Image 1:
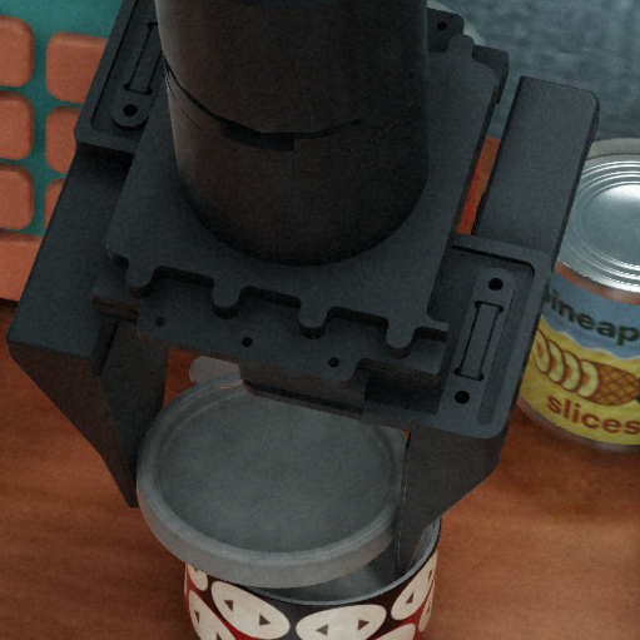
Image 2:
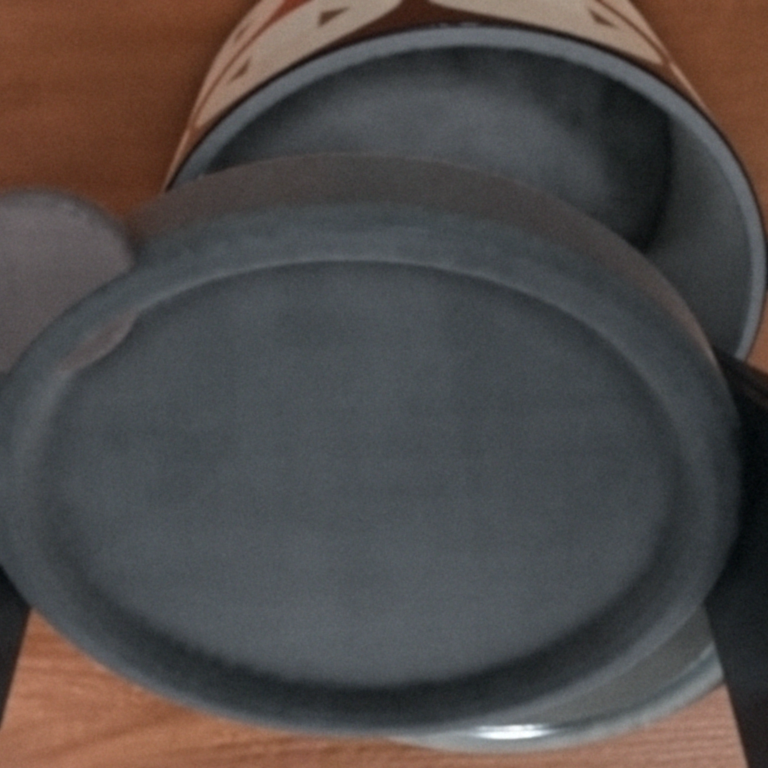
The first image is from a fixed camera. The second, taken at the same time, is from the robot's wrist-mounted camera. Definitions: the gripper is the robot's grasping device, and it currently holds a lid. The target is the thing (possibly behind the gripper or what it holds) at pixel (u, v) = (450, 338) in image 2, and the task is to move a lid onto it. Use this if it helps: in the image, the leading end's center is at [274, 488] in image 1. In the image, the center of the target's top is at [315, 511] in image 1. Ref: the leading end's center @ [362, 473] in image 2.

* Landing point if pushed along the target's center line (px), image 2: [364, 391]
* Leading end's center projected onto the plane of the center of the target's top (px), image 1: [272, 521]
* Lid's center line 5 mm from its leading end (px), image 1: [275, 473]
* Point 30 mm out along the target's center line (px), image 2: [476, 578]
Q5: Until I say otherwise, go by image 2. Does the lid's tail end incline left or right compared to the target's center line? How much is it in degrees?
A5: Left, 1°
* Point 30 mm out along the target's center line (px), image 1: [322, 426]
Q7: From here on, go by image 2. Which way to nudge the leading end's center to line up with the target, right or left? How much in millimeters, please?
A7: Right, 9.3 mm
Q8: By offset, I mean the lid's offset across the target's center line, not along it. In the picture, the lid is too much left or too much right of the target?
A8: Too much left
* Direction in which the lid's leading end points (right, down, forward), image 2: [0.01, -0.64, 0.77]
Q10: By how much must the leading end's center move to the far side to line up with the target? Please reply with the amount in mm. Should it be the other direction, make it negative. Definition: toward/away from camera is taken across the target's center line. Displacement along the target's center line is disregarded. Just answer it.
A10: -6.6
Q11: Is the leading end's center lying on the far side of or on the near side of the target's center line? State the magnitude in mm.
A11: Far side, 6.6 mm
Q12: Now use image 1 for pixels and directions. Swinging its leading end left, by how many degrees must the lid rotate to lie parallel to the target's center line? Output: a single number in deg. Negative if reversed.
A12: 1
